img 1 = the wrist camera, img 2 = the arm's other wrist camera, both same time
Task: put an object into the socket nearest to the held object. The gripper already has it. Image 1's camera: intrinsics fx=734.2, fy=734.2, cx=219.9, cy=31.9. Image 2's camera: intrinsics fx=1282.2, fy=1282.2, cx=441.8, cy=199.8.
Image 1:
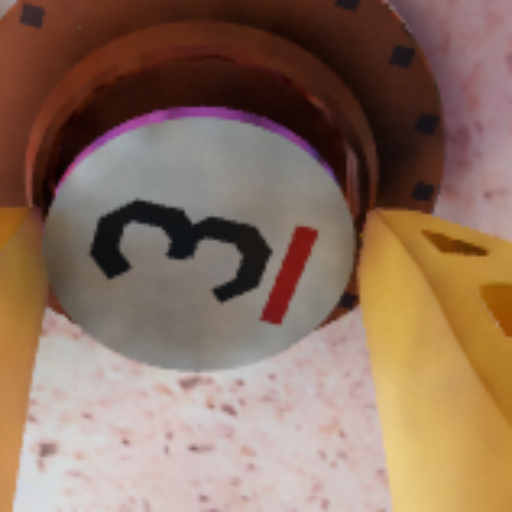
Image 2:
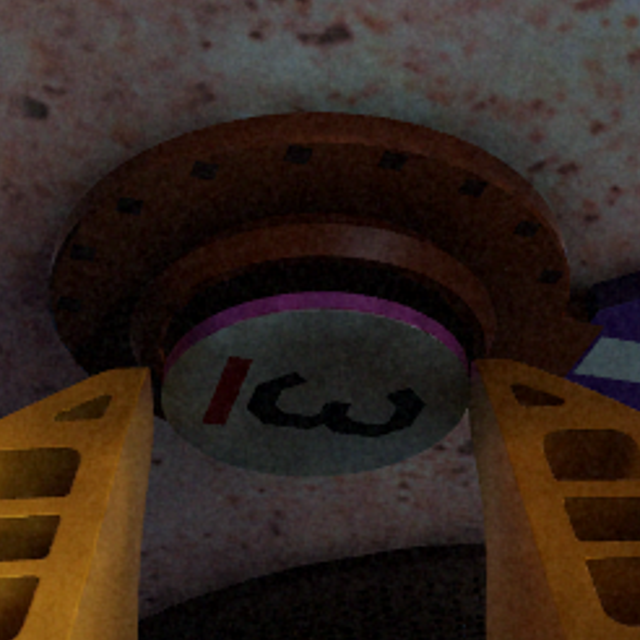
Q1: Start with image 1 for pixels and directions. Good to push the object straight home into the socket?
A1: Not yet. Move the object 3 mm nearer to the camera. Then guide it straight in.
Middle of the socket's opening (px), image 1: (201, 199)
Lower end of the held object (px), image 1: (199, 239)
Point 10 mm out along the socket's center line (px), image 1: (200, 246)
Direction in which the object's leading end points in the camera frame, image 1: [-0.02, -0.37, 0.93]
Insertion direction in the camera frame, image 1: [-0.01, -0.37, 0.93]
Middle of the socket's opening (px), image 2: (315, 360)
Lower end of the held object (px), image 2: (317, 380)
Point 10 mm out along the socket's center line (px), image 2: (317, 425)
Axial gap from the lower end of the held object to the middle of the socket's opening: 5 mm
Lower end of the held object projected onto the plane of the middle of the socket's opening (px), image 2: (317, 349)
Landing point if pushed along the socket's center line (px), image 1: (200, 216)
